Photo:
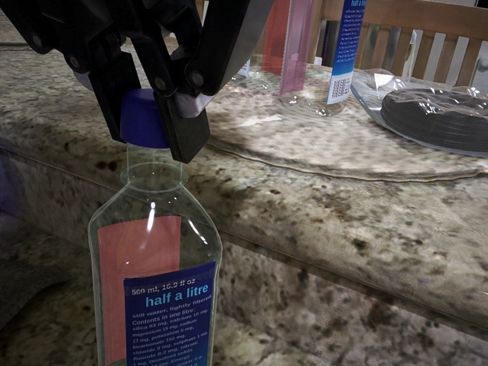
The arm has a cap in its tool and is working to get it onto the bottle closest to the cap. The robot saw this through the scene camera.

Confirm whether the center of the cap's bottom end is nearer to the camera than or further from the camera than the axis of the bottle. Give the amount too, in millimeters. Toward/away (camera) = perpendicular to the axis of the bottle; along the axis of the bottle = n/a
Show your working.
Leading end at [155, 137], bottle at [154, 148]
Gap along the axis ≈ 5.4 mm
Pushed straight on, it lands at [155, 148]
Its miss has a component of 0.3 px further from the camera
Scale that way ≈ 0.81 px/mm
Offset = 0.3 / 0.81 = 0.4 mm
=> 0.4 mm further

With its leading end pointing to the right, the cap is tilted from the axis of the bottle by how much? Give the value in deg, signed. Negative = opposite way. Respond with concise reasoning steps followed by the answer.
Leading end at [155, 137]
10 mm back along its center line: [156, 116]
If it were straight, that would be at [155, 116]
The difference has a component of 0.9 px to the right
At about 2.26 px/mm, that's 0.9 / 2.26 = 0.4 mm
Its back end leans asin(0.4 / 10) = 2° that way, so its leading end points to the left
=> -2

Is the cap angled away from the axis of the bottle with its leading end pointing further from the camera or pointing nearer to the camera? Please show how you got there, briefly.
If it were straight, the cap would be seen about 69° from end-on
It's seen about 72° from end-on
Its back end leans 72 - 69 = 3° further from the camera, so its leading end points nearer to the camera
=> Nearer

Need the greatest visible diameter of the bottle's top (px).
55

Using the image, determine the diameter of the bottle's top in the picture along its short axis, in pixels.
21

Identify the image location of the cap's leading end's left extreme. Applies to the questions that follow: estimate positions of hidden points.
[120, 135]

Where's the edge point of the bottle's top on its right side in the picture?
[182, 149]
